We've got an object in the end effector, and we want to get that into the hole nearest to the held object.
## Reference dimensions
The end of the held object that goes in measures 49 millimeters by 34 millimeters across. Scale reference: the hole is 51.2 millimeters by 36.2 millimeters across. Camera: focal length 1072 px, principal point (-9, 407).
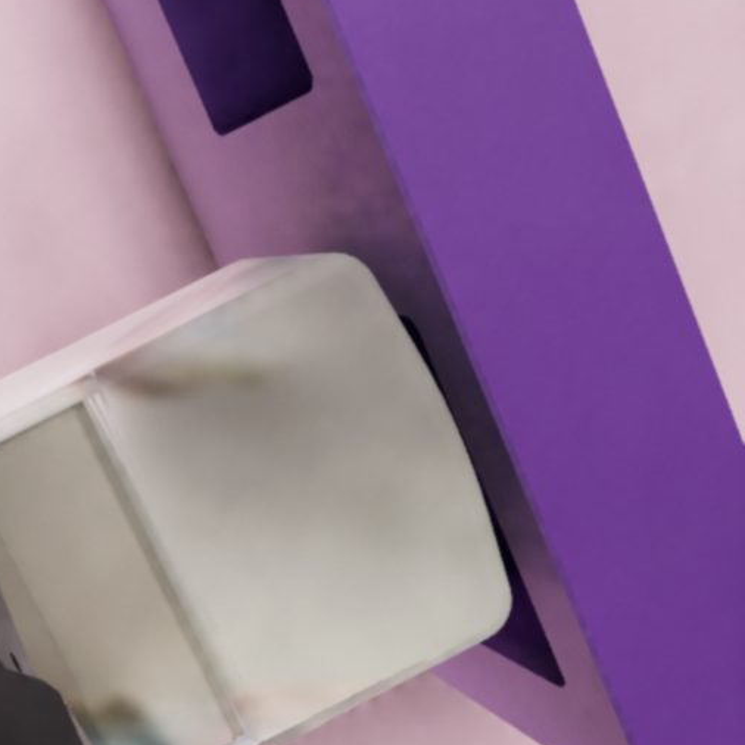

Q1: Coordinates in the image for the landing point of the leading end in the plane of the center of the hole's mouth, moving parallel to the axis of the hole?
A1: (411, 402)

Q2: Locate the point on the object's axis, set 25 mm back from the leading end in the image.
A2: (221, 498)

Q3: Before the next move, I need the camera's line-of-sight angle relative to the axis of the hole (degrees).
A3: 69°

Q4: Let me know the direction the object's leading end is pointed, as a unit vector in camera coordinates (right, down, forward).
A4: [0.89, -0.45, 0.02]

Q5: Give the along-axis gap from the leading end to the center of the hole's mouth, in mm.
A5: 2 mm

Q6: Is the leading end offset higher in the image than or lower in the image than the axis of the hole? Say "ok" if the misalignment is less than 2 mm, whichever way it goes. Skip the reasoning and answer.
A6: higher

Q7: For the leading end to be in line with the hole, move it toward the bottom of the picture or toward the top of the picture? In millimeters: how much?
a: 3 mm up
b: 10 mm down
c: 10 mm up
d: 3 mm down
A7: b

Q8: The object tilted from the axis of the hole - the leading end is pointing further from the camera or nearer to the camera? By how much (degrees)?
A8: nearer, 2°

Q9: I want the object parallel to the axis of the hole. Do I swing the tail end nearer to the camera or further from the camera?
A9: nearer

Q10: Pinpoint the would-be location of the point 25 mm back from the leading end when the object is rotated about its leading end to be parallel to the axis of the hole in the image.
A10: (221, 496)

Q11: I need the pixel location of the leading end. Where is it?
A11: (395, 410)

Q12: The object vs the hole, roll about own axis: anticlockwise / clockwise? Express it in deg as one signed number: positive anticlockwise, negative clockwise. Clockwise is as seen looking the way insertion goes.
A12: -1

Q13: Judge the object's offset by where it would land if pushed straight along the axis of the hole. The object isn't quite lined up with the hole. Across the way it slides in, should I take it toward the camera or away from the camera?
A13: away

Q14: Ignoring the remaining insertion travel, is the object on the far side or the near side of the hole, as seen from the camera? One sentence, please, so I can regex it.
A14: It is on the near side.

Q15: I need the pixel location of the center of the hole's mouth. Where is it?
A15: (418, 484)

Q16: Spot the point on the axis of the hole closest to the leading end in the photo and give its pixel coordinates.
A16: (403, 491)
